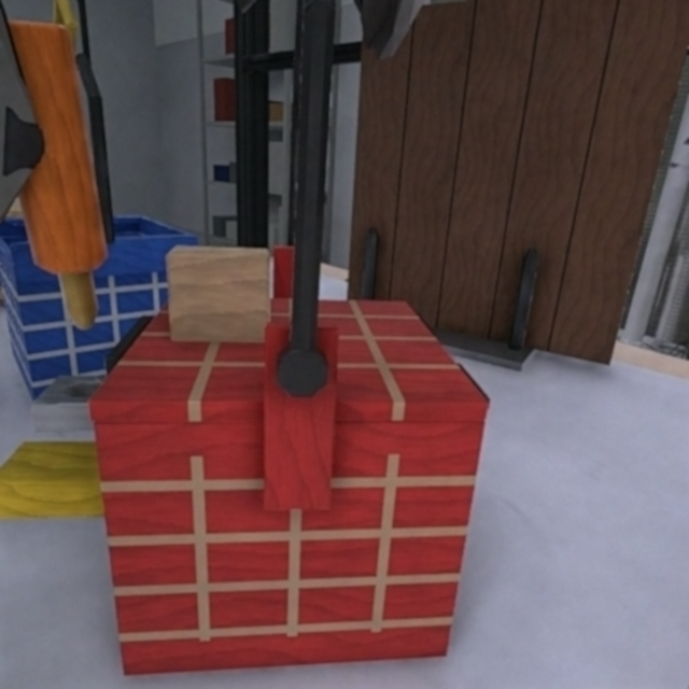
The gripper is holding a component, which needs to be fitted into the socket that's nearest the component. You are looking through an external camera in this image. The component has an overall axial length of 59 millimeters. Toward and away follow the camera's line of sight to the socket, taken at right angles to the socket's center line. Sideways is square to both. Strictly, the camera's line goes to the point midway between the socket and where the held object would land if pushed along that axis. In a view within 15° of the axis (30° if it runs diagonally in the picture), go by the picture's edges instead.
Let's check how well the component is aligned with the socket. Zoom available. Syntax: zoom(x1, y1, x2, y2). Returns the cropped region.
zoom(0, 140, 300, 440)
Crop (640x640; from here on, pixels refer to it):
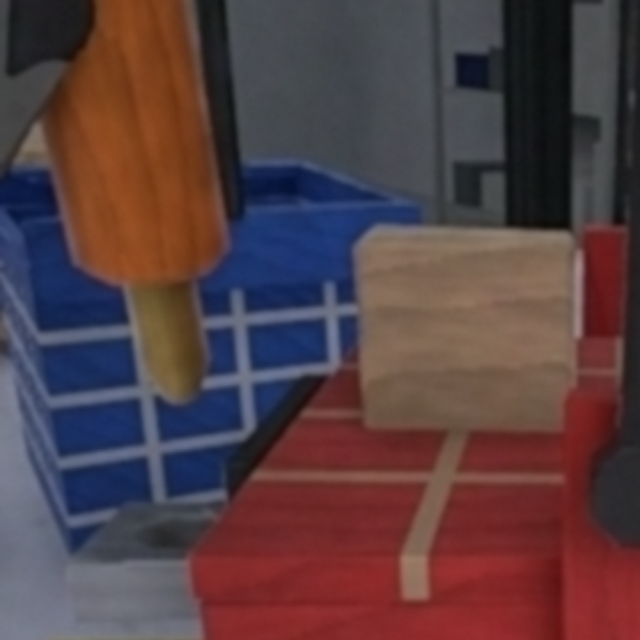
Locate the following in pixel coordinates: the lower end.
[183, 397]
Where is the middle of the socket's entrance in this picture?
[181, 530]
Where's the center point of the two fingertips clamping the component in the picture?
[158, 0]
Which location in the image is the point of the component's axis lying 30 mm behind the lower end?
[125, 112]
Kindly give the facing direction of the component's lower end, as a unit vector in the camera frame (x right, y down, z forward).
[-0.06, 0.87, 0.48]
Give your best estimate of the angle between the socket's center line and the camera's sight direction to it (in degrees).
67°
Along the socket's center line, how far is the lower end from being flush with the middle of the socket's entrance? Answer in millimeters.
15 mm
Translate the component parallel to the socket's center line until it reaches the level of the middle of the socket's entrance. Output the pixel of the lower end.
[198, 529]
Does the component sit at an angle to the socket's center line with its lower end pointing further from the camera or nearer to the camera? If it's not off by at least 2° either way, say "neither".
further
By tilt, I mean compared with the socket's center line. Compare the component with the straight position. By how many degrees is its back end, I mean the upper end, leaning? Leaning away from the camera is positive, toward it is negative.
-8°
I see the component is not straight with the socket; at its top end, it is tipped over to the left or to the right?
It is tipped to the left.
